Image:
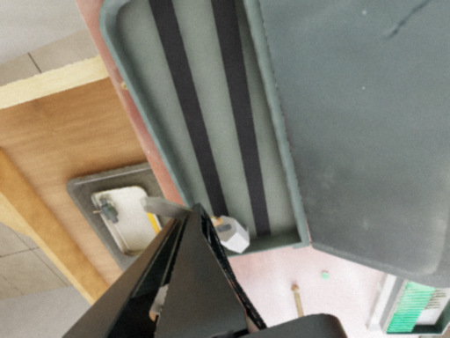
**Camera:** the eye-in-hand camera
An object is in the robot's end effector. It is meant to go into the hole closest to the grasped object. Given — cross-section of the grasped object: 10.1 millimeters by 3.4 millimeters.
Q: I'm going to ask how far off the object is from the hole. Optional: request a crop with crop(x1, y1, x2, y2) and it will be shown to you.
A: crop(170, 170, 270, 270)
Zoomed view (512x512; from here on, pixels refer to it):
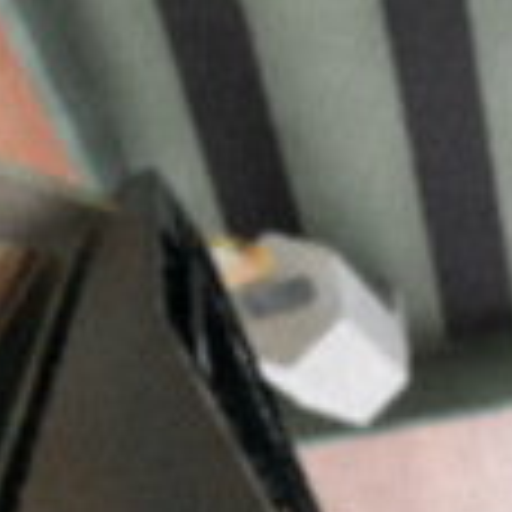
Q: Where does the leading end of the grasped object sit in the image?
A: [239, 272]
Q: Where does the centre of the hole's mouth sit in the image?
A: [277, 298]
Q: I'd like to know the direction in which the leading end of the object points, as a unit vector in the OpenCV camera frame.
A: [0.26, 0.30, 0.92]
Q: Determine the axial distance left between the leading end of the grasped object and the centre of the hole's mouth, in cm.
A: 0.13 cm
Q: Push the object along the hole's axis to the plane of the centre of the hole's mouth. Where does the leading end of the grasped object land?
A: [242, 274]
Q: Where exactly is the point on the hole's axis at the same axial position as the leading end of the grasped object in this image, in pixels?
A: [274, 295]
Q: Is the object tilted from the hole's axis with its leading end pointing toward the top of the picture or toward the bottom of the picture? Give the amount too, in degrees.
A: Up, 13 degrees
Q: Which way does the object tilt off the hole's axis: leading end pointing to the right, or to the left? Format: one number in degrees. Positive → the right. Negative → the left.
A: -3
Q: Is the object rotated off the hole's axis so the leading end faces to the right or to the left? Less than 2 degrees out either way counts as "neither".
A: Left
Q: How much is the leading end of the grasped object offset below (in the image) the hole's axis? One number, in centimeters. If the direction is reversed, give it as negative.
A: -0.38
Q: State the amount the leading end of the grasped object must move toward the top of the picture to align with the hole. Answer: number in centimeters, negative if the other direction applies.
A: -0.38
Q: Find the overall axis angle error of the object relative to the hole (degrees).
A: 13 degrees
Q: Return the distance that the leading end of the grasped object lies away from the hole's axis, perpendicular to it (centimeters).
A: 0.63 cm
